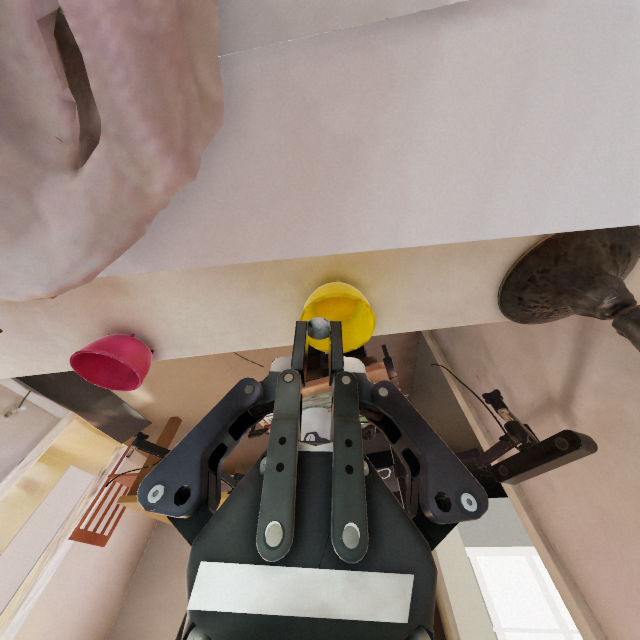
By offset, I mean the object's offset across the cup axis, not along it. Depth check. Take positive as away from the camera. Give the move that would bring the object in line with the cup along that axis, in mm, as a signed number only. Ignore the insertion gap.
+12

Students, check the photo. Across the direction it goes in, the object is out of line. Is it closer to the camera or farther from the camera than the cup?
Closer

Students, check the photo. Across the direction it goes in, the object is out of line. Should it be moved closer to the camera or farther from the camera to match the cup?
Farther

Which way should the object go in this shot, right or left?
It should go right.
